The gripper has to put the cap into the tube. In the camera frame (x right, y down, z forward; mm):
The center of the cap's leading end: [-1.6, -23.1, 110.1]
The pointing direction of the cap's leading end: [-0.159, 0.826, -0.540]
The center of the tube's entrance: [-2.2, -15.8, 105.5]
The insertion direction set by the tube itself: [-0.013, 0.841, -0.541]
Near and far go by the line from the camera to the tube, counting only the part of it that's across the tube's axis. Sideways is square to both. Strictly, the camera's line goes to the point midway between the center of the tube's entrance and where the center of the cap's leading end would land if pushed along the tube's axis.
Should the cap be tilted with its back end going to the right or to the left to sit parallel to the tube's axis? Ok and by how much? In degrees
8.4° left
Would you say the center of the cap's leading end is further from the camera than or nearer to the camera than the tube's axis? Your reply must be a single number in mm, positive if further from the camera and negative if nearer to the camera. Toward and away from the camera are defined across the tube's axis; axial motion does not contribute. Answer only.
-0.1
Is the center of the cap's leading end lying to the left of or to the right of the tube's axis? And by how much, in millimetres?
0.6 mm right
